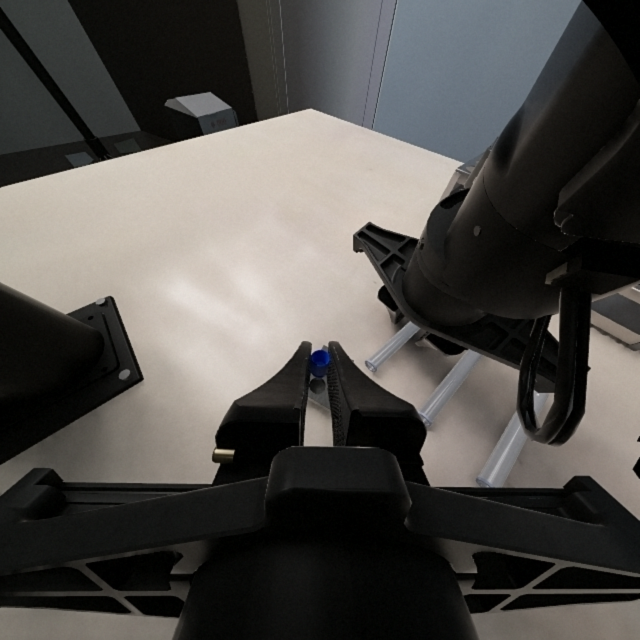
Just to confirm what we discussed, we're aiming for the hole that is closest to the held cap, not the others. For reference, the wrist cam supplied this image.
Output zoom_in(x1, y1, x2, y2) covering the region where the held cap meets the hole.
zoom_in(270, 310, 370, 410)
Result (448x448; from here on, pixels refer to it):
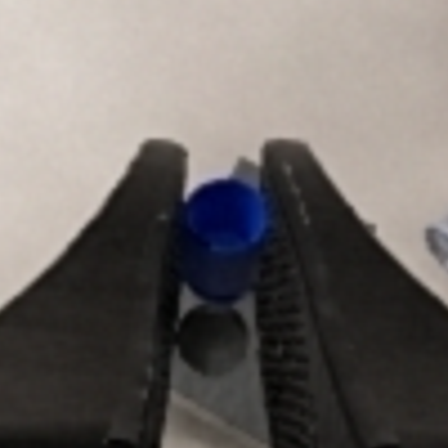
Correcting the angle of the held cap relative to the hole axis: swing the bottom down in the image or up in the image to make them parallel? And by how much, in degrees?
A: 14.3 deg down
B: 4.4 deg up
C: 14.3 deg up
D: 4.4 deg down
C
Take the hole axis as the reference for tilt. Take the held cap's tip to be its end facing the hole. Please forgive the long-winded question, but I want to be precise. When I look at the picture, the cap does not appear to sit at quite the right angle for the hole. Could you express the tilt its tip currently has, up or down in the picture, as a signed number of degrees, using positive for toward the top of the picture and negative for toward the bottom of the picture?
-14.3°
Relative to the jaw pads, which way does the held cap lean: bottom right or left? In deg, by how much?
0.0 deg
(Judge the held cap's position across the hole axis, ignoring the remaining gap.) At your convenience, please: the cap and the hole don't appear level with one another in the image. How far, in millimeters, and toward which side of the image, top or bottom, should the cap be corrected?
Toward the top, 2 mm
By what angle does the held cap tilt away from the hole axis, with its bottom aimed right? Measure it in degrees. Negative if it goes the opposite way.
-1.4
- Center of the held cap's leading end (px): x=220, y=276
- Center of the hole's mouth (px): x=212, y=337
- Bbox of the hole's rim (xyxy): [176, 301, 248, 376]
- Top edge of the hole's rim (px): x=212, y=301
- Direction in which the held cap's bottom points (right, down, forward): [-0.05, 0.71, 0.71]
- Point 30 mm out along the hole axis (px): x=216, y=297
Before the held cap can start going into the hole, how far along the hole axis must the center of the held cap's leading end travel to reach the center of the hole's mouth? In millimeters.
Can't tell exactly from nearly end-on: roughly 38 to 57 mm. A side view would settle it.
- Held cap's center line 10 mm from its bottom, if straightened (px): x=222, y=255
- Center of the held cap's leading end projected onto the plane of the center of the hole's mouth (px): x=213, y=346
